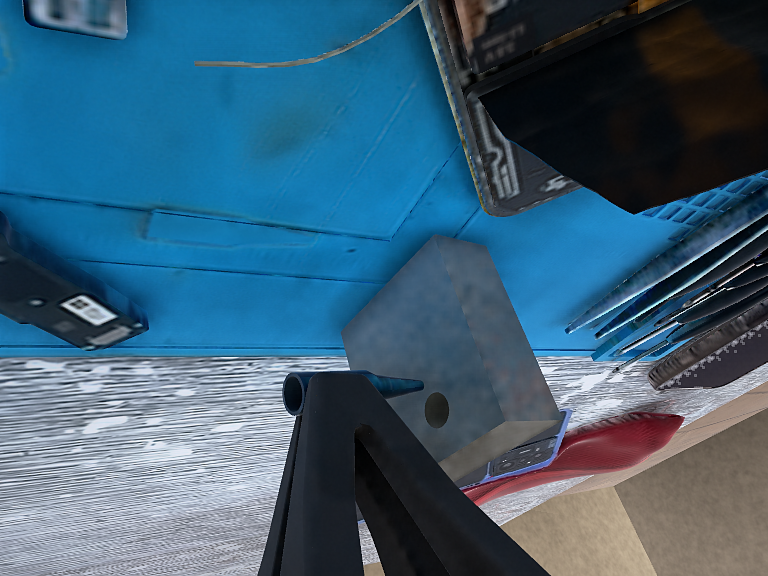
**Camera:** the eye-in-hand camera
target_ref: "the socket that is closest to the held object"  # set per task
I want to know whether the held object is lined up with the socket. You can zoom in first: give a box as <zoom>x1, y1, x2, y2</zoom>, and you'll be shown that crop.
<zoom>330, 320, 490, 480</zoom>
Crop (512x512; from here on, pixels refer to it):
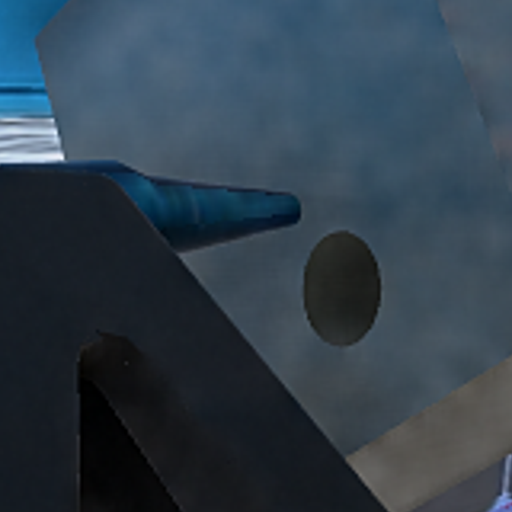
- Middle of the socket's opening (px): [340, 289]
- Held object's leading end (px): [293, 209]
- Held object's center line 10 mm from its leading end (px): [203, 215]
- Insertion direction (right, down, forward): [0.80, 0.12, 0.59]
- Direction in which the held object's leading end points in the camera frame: [0.77, 0.06, 0.63]
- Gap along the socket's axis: 1.3 mm
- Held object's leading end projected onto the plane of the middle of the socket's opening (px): [305, 209]

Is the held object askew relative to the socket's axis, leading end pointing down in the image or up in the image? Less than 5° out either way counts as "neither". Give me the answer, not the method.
neither

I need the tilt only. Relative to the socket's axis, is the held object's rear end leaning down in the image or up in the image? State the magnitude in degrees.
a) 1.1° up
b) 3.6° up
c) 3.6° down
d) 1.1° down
c

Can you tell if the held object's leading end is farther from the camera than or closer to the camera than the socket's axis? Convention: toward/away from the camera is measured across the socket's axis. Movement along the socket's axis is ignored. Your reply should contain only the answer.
Farther
